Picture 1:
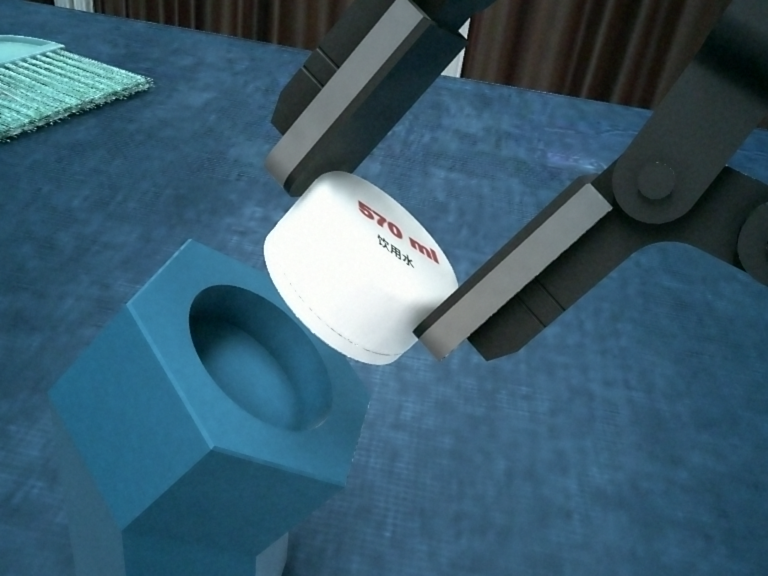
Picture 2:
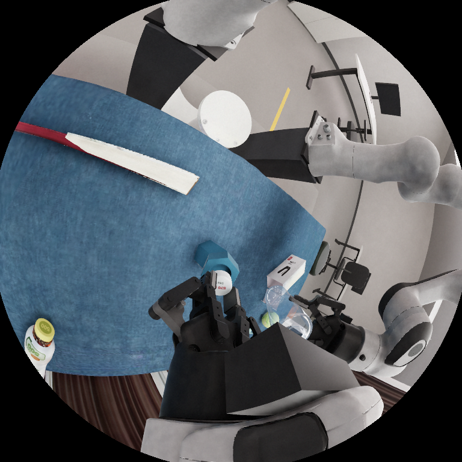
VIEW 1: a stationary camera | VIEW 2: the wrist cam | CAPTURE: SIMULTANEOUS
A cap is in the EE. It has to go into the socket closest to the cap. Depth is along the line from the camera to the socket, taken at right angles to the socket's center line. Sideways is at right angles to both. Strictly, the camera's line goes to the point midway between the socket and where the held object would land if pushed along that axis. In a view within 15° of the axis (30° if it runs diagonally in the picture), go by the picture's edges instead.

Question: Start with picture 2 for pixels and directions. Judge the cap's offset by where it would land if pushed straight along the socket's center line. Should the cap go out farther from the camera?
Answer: Yes

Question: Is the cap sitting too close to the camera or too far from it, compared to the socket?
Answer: Too close

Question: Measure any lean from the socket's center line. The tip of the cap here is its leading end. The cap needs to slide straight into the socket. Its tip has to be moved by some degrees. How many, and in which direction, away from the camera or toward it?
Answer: 1.7 degrees, away from the camera.

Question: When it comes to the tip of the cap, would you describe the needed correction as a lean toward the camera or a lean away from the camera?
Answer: Away
